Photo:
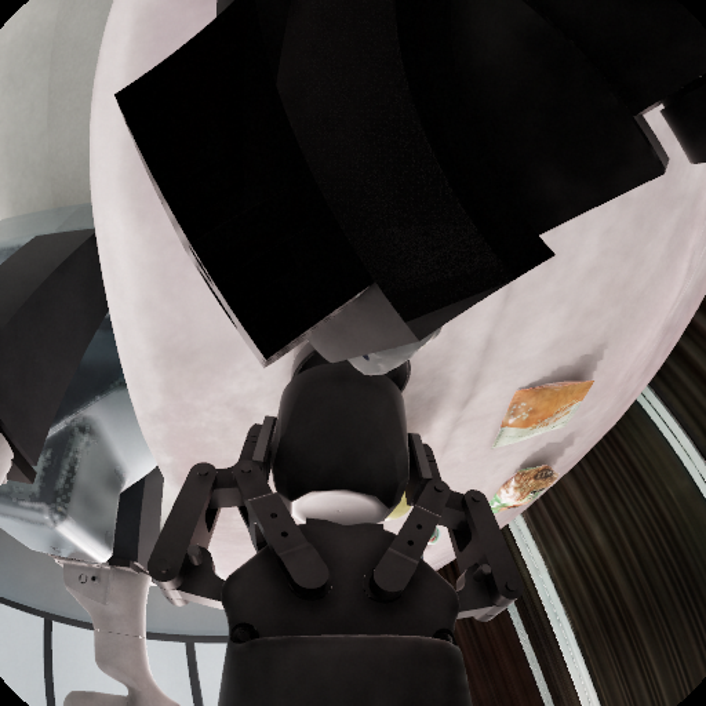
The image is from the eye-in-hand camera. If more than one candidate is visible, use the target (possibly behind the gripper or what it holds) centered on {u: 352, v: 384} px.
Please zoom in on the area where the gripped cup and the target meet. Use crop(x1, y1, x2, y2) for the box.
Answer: crop(190, 260, 520, 590)
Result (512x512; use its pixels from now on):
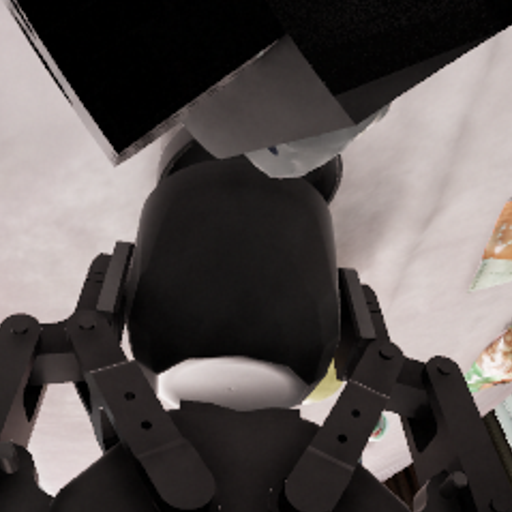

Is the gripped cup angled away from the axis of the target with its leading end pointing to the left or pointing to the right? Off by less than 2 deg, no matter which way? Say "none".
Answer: Right

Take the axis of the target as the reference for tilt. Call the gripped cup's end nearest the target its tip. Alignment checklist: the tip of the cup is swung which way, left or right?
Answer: right

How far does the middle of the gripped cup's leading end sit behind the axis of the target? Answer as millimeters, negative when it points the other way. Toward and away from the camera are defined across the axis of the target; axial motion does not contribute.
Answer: -6

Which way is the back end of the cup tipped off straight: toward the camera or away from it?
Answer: The back end is tipped toward the camera.

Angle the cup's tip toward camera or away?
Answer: toward

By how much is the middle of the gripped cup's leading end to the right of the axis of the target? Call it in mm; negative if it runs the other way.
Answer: -11

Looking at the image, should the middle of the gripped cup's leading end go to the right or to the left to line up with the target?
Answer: Right

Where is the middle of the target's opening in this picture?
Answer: (252, 191)

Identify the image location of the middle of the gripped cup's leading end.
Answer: (235, 234)

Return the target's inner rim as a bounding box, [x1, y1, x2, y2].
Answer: [162, 119, 338, 248]

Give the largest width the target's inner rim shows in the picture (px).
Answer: 180

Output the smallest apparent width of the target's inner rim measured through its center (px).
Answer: 122

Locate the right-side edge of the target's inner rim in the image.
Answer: (338, 165)

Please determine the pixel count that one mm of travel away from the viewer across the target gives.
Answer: 1.6

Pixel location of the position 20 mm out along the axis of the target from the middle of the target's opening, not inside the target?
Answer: (263, 226)

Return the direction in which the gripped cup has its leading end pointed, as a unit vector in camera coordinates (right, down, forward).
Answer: [0.00, -0.59, 0.81]

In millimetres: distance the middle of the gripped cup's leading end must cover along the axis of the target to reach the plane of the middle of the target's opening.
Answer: 25 mm

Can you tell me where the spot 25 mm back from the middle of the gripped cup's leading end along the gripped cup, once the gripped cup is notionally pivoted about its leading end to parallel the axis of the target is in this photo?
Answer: (250, 287)

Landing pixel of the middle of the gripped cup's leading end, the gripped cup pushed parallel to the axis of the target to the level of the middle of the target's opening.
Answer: (223, 189)

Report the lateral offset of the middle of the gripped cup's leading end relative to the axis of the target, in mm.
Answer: 13
